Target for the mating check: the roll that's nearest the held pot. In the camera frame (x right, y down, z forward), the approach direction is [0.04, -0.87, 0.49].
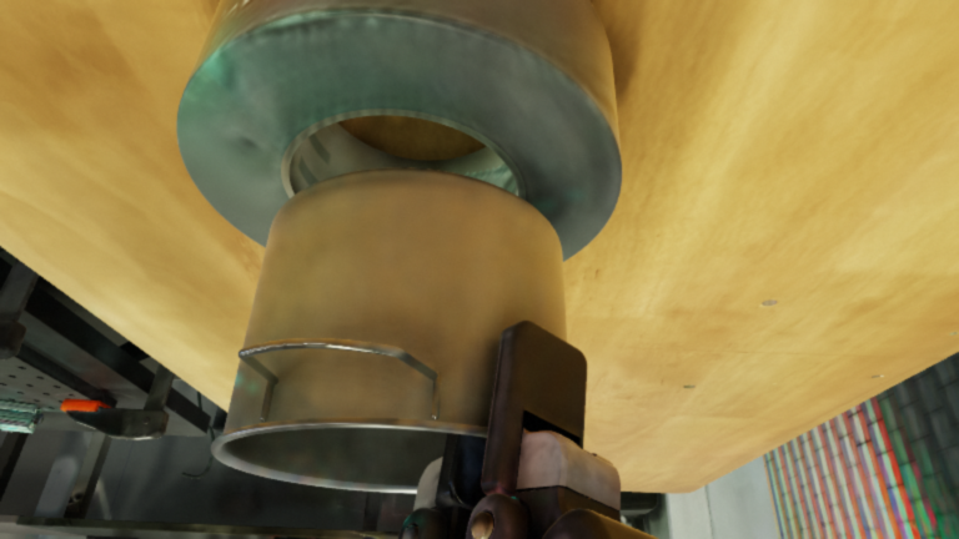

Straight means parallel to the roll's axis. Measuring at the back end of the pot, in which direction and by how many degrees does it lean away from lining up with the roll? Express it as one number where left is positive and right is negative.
-2°
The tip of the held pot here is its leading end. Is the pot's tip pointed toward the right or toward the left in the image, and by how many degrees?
Toward the left, 2°
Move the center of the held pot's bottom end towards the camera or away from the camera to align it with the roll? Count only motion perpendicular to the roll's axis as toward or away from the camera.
Towards
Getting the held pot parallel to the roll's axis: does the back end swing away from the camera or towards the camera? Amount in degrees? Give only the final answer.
Towards, 1°
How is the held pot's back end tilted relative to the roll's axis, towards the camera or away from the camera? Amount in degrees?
Away, 1°
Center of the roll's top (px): (405, 196)
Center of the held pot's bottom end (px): (419, 248)
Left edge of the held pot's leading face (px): (277, 235)
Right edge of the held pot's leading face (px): (551, 261)
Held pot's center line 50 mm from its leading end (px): (407, 402)
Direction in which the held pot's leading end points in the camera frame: [0.02, -0.88, 0.47]
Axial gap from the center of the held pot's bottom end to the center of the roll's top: 18.2 mm
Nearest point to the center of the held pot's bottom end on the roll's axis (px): (399, 242)
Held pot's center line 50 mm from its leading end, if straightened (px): (402, 401)
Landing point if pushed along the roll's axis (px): (424, 202)
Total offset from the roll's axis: 6.9 mm
